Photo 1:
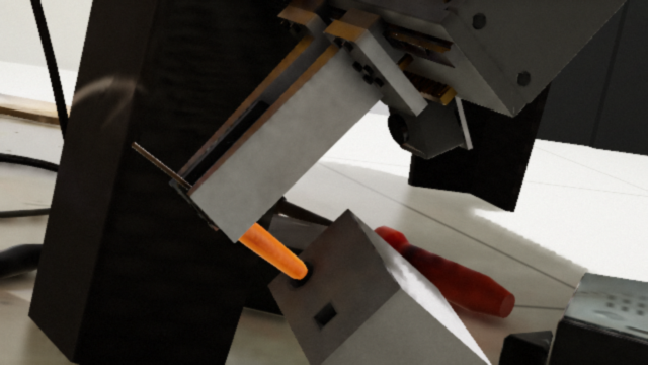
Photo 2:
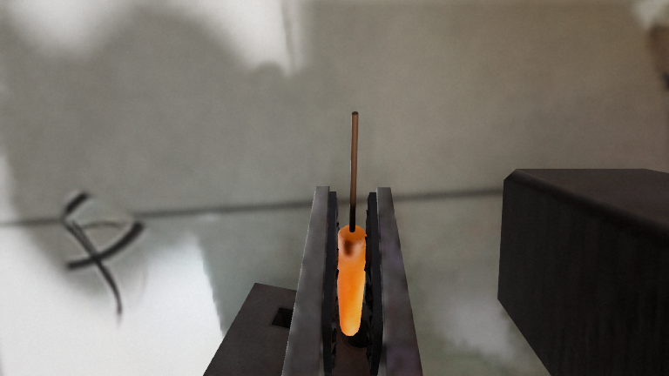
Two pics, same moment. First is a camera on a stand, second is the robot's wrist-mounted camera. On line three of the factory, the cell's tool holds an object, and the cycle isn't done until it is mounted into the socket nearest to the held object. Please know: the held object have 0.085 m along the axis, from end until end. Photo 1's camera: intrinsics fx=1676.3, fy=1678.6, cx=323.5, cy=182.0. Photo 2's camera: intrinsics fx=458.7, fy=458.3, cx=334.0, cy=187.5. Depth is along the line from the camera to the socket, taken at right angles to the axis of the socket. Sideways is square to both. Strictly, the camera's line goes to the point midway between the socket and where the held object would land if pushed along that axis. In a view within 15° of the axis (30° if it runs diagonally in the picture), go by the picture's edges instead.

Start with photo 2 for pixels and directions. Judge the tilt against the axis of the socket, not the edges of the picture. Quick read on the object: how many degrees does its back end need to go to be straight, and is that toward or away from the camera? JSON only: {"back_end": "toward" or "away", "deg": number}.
{"back_end": "toward", "deg": 2}
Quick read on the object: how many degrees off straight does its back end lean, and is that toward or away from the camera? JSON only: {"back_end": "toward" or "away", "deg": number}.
{"back_end": "away", "deg": 2}
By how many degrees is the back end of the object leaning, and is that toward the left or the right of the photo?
4°, toward the right.
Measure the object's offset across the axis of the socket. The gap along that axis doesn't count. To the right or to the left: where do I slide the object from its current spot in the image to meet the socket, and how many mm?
To the right, 4.0 mm
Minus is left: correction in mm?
4.0 mm
